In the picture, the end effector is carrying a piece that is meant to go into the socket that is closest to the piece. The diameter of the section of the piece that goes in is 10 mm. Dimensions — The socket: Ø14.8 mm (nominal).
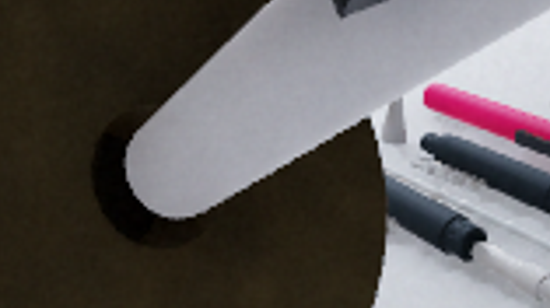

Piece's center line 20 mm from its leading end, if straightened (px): (279, 134)
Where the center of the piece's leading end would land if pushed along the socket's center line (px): (159, 173)
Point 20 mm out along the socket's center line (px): (260, 142)
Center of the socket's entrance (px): (160, 174)
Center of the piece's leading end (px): (172, 169)
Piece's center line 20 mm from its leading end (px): (267, 96)
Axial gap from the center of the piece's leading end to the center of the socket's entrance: 3 mm
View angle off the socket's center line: 24°
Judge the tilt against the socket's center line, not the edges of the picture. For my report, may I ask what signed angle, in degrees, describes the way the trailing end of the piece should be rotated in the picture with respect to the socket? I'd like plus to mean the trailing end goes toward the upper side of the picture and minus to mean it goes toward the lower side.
-9°
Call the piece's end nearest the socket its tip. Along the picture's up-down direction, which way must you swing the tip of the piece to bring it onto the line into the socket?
Upward
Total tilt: 9°
